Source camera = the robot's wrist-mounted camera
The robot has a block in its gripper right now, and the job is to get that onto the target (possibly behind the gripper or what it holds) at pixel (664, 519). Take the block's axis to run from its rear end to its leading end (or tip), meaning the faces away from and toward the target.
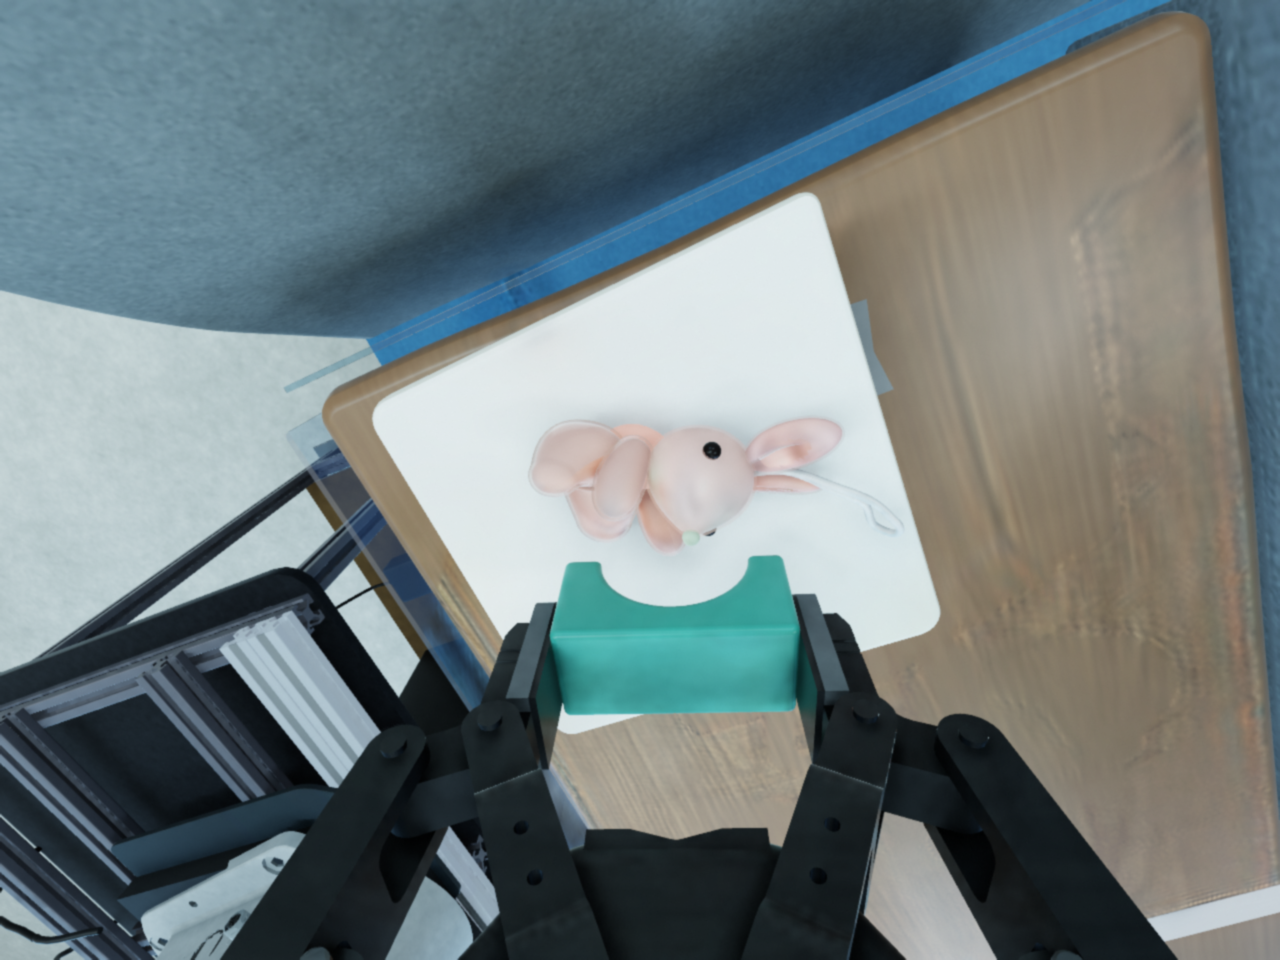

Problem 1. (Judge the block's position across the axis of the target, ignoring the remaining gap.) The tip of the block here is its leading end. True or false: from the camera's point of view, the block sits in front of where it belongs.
False

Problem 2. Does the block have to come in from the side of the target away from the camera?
Yes

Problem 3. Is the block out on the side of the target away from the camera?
Yes

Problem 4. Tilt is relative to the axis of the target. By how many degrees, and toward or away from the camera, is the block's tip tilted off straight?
7 degrees, toward the camera.

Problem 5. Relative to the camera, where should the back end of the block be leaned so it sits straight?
Toward the camera

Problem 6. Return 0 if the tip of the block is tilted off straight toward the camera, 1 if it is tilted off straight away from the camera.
0

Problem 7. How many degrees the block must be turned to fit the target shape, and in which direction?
19° counterclockwise

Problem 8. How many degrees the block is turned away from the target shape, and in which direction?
19° clockwise

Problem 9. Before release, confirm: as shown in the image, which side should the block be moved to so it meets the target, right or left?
Left

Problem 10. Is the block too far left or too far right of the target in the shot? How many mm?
Right, 3.7 mm
